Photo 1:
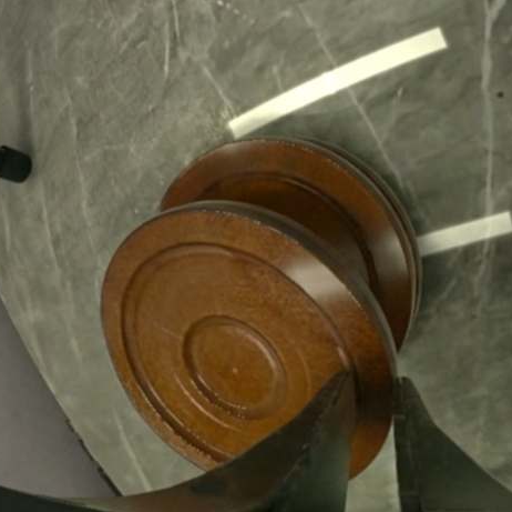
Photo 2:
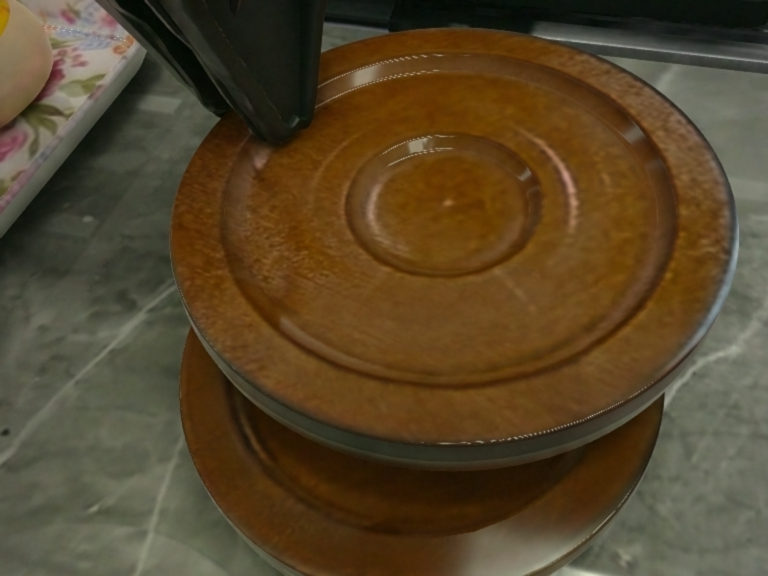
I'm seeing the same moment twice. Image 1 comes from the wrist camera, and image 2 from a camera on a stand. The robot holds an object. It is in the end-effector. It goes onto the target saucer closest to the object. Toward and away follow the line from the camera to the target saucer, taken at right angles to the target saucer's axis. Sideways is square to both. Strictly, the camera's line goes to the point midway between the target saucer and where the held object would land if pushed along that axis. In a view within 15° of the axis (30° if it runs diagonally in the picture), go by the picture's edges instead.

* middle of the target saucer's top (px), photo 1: (266, 287)
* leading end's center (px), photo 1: (242, 357)
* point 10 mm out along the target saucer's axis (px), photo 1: (254, 298)
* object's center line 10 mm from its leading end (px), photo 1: (229, 373)
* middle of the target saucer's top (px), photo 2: (416, 347)
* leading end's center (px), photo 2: (444, 227)
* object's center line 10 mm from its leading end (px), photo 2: (445, 194)
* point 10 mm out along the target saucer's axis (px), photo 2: (414, 323)
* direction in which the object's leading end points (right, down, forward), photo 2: [0.07, 0.60, 0.80]
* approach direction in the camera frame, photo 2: [0.07, 0.60, 0.80]
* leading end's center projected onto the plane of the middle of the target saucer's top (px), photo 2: (444, 301)
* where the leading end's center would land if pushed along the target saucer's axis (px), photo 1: (274, 321)
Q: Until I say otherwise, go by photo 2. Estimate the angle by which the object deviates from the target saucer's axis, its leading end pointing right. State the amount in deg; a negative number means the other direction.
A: 0
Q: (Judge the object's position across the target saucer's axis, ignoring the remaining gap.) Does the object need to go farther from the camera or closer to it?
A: Closer to the camera, by 12.8 mm.
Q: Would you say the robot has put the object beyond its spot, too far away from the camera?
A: Yes
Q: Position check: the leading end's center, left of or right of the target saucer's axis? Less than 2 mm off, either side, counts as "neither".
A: right
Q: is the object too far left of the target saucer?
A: no
